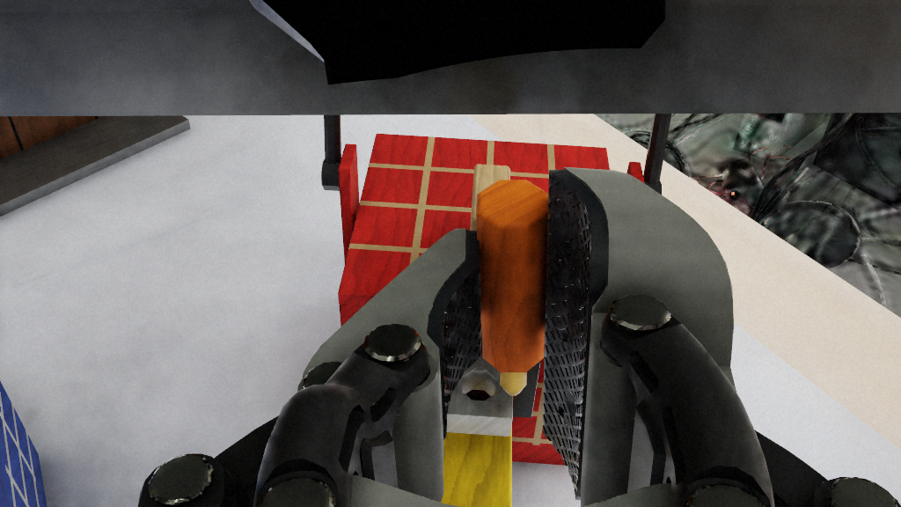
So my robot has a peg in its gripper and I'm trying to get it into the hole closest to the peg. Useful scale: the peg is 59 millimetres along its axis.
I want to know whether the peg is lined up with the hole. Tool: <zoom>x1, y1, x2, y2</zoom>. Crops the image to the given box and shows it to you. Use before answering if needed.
<zoom>390, 270, 600, 480</zoom>
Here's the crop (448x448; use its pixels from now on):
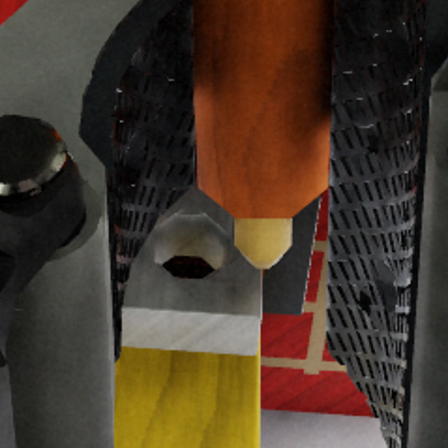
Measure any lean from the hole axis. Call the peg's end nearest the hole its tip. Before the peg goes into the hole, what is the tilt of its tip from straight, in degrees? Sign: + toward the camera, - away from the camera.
-5°
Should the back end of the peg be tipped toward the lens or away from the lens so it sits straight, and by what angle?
Away from the lens, 5°
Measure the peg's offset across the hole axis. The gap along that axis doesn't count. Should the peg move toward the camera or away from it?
away
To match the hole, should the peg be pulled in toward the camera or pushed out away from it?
Pushed out
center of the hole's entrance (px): (189, 246)
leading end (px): (262, 257)
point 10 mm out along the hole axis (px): (195, 186)
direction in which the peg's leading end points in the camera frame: [0.06, 0.70, 0.71]
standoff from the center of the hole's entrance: 2.7 mm
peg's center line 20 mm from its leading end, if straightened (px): (279, 129)
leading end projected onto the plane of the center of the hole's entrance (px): (260, 273)
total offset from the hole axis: 8.4 mm
